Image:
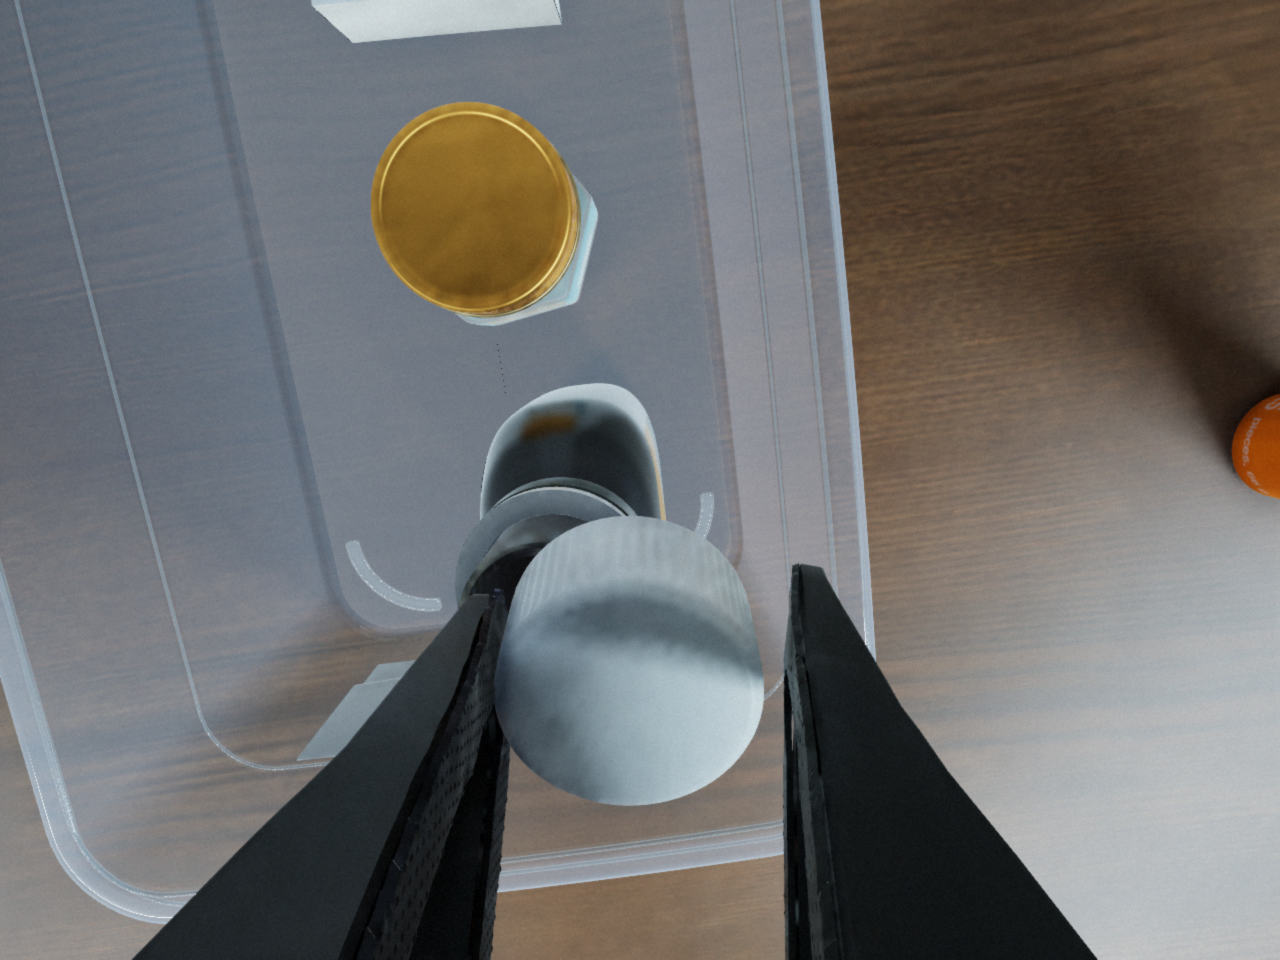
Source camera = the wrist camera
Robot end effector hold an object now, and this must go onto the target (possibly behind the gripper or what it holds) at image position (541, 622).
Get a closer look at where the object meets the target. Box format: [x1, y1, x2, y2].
[230, 320, 870, 960]
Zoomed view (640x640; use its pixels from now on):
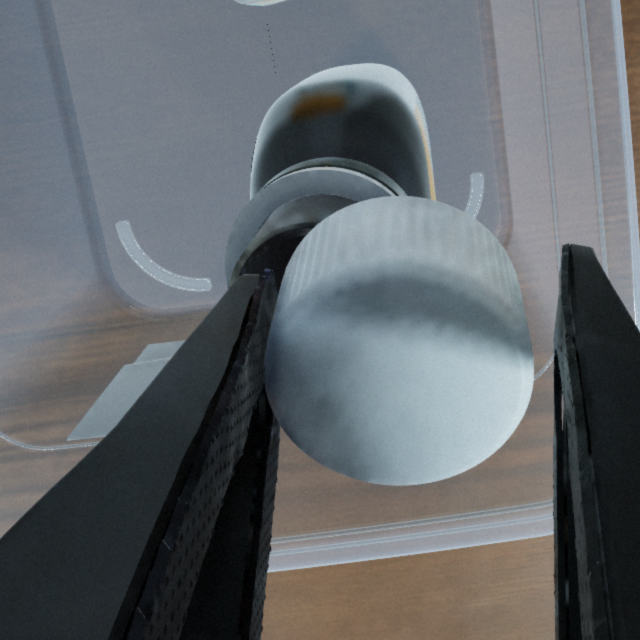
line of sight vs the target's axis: 20.9°
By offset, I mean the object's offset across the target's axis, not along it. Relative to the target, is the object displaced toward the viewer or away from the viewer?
Toward the viewer
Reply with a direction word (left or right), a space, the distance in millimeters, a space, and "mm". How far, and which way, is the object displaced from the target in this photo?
right 11 mm
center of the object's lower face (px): (400, 303)
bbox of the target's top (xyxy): [227, 220, 394, 381]
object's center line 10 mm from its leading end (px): (399, 350)
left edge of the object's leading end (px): (282, 279)
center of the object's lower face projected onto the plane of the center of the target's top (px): (401, 293)
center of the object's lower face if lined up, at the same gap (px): (307, 313)
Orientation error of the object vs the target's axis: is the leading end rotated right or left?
left
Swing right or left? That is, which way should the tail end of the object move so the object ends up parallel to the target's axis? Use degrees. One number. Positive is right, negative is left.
-3.9
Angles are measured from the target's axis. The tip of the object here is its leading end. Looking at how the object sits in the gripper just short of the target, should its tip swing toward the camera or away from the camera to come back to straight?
Its tip should swing 11.8° away from the camera.
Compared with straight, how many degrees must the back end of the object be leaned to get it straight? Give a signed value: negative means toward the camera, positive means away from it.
-11.8°
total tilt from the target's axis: 12.4°
